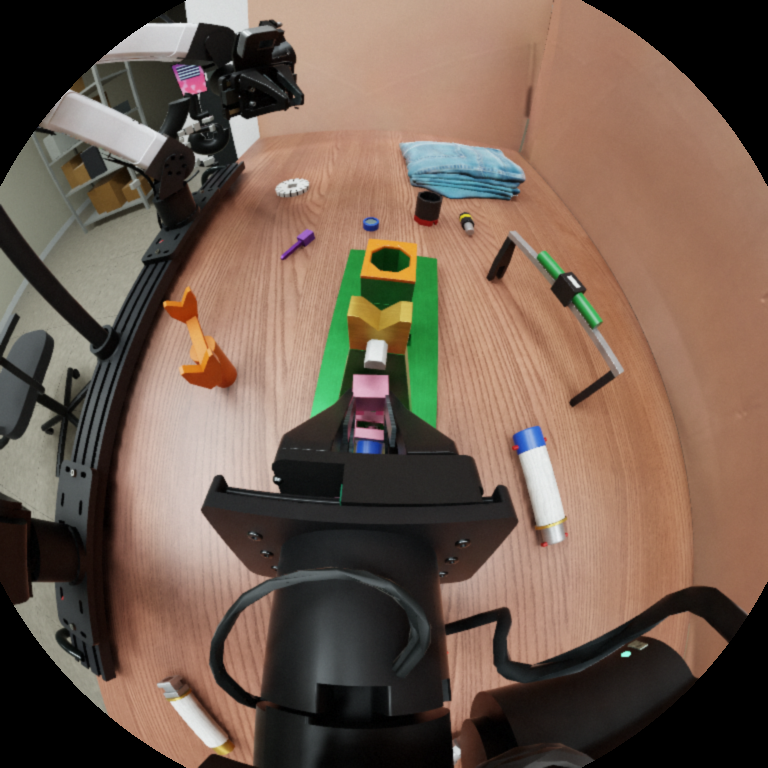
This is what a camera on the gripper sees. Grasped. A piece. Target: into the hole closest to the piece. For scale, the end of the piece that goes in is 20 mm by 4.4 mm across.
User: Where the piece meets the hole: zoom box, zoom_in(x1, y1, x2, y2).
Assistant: zoom_in(320, 360, 420, 460)
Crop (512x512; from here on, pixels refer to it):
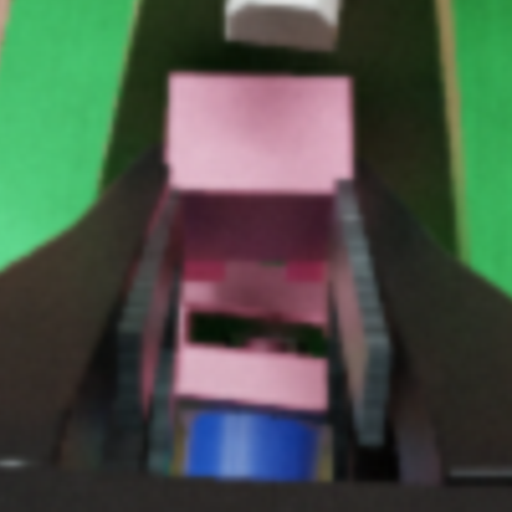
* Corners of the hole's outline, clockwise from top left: (190, 305), (341, 322), (337, 360), (185, 343)
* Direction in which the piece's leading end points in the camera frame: [-0.06, 0.43, 0.90]
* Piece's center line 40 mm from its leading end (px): (258, 151)
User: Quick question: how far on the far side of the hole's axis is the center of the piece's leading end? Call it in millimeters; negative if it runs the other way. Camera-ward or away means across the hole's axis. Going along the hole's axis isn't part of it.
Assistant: 7
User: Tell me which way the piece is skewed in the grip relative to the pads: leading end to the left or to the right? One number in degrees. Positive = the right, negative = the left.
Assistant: 0.1
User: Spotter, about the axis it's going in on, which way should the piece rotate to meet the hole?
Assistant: Clockwise
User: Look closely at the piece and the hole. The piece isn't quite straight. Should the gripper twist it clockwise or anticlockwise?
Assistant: clockwise
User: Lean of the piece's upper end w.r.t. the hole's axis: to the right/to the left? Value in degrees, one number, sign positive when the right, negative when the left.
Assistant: 0.2
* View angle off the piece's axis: 19.9°
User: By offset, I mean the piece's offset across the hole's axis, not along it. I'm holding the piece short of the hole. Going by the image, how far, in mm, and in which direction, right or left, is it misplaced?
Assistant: 2 mm, left
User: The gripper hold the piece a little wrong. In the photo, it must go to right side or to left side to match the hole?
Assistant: Right side
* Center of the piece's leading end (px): (254, 273)
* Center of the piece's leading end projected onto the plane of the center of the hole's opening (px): (254, 285)
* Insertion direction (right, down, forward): [-0.05, 0.43, 0.90]
